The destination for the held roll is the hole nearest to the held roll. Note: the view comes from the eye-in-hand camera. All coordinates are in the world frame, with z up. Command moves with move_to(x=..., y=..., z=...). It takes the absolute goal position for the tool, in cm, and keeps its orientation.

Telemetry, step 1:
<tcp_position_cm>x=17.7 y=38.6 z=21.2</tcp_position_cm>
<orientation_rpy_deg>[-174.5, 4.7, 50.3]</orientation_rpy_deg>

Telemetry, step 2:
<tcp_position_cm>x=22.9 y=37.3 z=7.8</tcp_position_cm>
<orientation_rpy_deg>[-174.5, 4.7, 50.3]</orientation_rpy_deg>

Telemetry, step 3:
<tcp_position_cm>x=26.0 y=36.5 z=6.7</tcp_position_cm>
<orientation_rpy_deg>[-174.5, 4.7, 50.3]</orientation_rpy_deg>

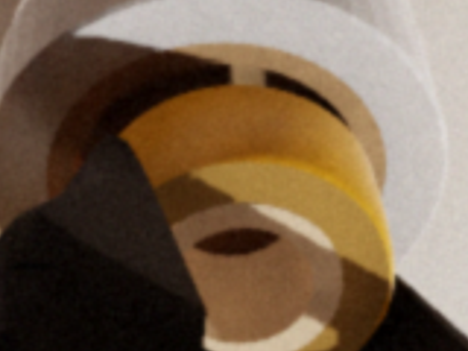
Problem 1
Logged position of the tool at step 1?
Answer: x=17.7 y=38.6 z=21.2

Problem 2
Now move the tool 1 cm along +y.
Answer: move_to(x=26.0, y=37.5, z=6.7)
